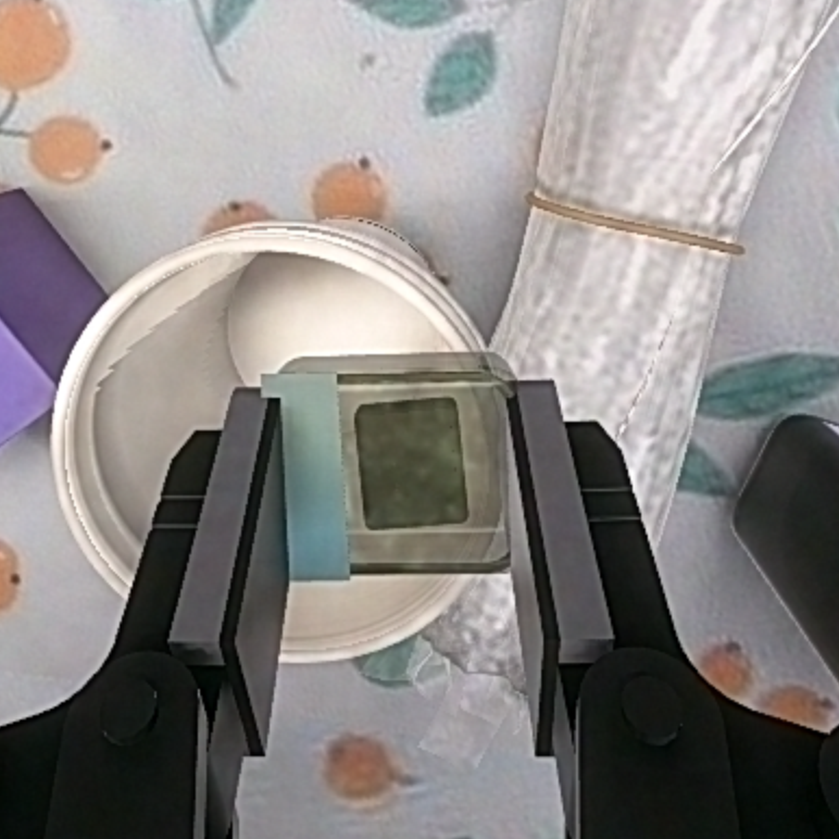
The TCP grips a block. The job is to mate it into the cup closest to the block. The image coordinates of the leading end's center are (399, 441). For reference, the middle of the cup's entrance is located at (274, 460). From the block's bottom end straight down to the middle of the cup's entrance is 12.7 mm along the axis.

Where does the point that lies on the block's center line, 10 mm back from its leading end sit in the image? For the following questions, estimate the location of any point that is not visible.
(396, 465)
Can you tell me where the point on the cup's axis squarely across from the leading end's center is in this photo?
(258, 496)
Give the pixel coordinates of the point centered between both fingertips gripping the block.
(396, 466)
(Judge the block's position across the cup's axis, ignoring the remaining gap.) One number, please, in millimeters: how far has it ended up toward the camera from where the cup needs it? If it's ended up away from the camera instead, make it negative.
+14.7 mm
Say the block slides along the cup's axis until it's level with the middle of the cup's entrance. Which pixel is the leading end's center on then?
(402, 410)
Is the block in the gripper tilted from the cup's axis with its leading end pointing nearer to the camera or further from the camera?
Further
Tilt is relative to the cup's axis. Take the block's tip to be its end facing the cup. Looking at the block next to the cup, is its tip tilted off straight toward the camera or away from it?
Its tip is tilted off away from the camera.
